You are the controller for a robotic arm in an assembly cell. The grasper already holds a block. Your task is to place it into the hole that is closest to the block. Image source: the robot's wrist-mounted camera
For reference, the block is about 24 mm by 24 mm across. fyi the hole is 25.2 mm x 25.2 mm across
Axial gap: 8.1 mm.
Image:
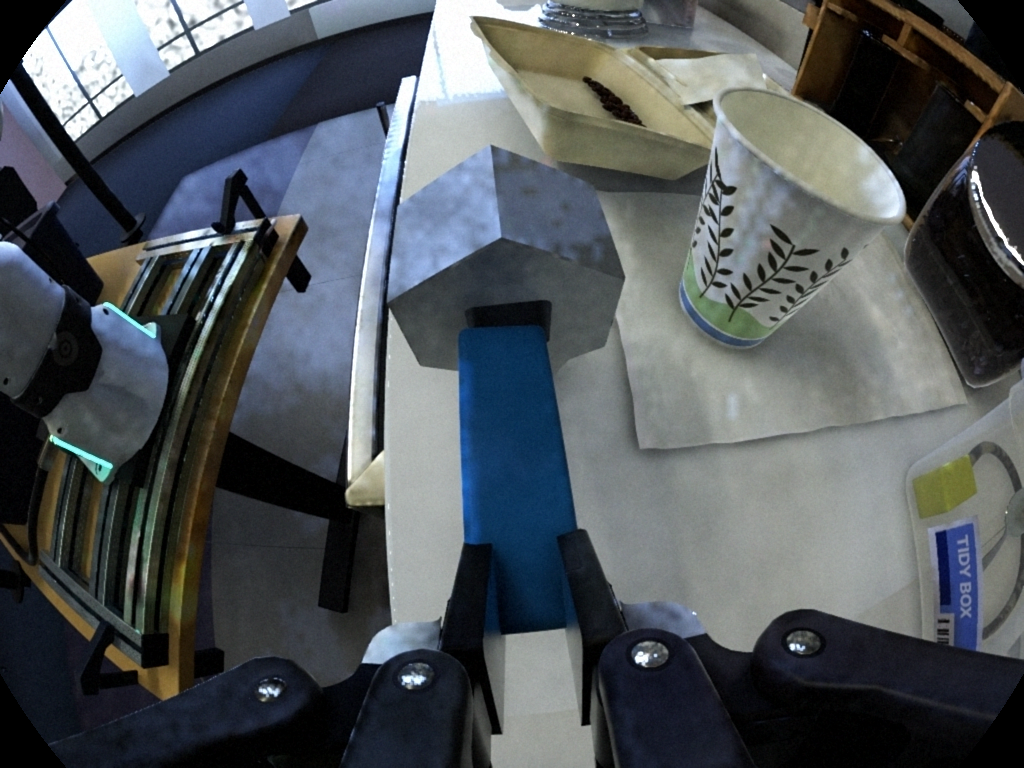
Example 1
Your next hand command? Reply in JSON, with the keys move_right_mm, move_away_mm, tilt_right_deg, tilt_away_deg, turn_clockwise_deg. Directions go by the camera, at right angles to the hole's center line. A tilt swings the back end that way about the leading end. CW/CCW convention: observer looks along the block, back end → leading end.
{"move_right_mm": 3.6, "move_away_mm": 0.4, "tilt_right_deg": 0, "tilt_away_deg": 10, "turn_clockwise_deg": -6}
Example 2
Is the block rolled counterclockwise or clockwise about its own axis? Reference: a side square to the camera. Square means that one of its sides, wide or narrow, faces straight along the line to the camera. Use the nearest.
Clockwise
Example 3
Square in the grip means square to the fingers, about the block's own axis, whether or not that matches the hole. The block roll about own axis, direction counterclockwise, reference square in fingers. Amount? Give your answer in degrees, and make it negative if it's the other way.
-6
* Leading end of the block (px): (500, 350)
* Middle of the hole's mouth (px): (510, 327)
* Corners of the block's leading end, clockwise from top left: (458, 325), (543, 321), (536, 371), (463, 375)
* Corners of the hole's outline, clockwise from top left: (463, 308), (552, 298), (549, 343), (474, 351)
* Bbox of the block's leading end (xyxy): [458, 321, 543, 375]
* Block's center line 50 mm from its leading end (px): (516, 516)
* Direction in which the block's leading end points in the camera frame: [-0.09, -0.82, 0.56]
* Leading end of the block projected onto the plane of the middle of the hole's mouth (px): (498, 327)
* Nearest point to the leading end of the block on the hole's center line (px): (512, 349)
